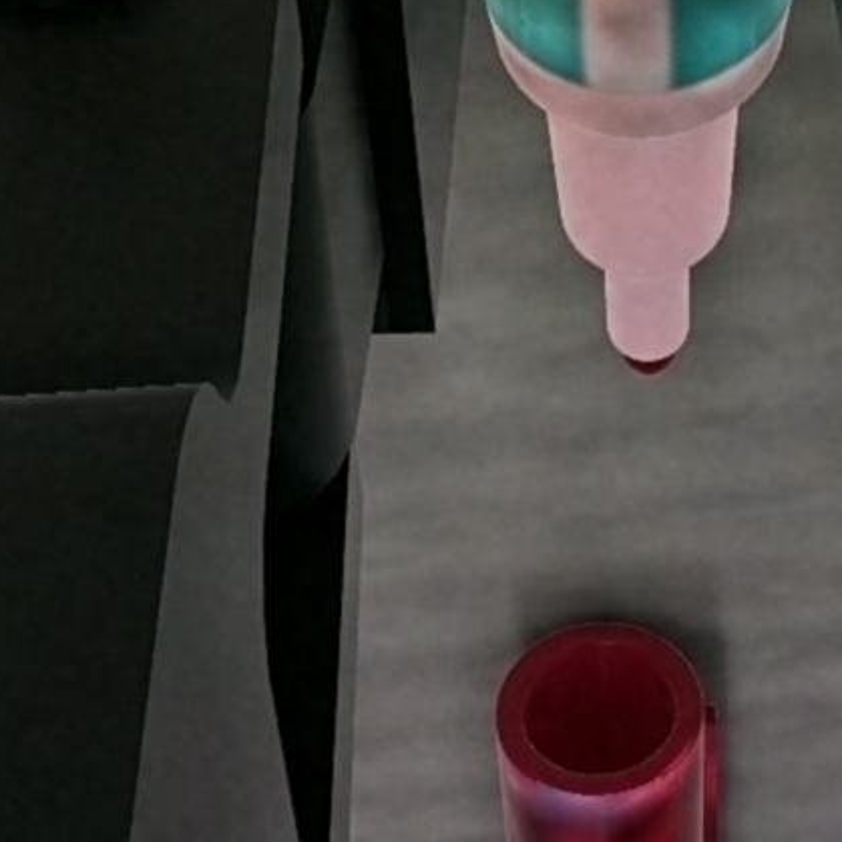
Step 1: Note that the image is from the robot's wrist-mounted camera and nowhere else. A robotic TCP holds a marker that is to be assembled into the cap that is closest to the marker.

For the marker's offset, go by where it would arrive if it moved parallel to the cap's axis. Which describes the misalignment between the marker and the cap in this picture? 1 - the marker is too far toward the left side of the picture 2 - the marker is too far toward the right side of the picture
2
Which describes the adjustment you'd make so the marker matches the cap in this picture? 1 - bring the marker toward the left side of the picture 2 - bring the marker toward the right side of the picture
1
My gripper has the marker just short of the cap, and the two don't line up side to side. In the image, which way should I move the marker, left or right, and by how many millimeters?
Left, 4 mm
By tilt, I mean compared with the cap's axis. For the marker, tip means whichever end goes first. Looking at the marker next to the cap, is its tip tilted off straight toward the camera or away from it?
Its tip is tilted off away from the camera.
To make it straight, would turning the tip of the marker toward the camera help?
Yes
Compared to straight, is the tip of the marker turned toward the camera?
No
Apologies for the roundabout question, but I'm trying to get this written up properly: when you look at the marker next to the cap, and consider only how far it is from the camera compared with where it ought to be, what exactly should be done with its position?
Move it farther from the camera
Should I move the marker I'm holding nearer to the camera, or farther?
I should move it farther.
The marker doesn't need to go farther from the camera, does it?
Yes, it does.
